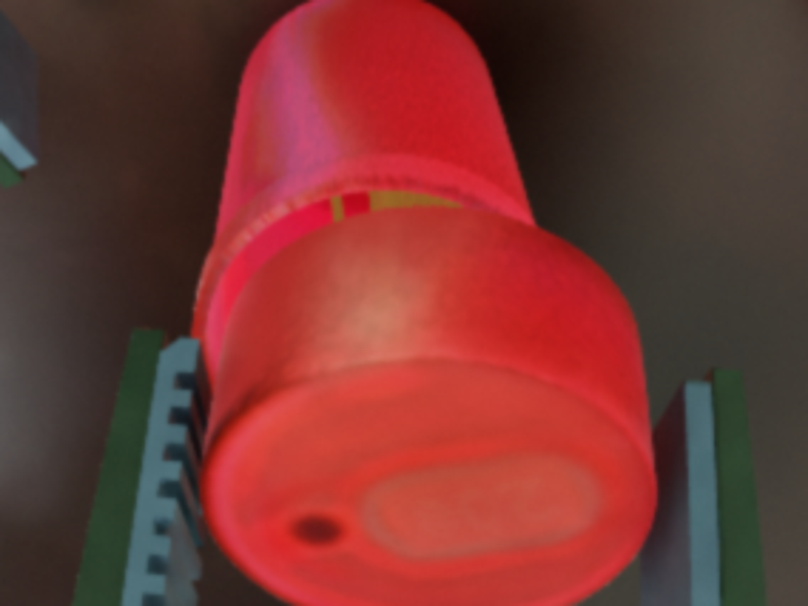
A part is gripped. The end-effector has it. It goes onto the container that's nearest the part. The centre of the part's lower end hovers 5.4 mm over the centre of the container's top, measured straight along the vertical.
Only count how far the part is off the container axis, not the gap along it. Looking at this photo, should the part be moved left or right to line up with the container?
It should be moved left.

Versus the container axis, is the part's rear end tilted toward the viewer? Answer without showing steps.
No

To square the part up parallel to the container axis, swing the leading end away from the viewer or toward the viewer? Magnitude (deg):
Away, 10 degrees

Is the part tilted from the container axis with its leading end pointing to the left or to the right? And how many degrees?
Right, 6 degrees

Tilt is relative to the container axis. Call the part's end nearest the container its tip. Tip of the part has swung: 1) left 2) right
2
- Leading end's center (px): [431, 371]
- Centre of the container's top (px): [381, 348]
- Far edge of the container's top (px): [396, 492]
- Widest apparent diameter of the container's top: 377 px
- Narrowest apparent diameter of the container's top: 312 px
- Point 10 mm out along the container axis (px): [384, 396]
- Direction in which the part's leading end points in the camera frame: [0.08, -0.66, 0.75]
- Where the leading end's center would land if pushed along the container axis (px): [428, 346]
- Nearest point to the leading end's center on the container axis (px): [383, 373]
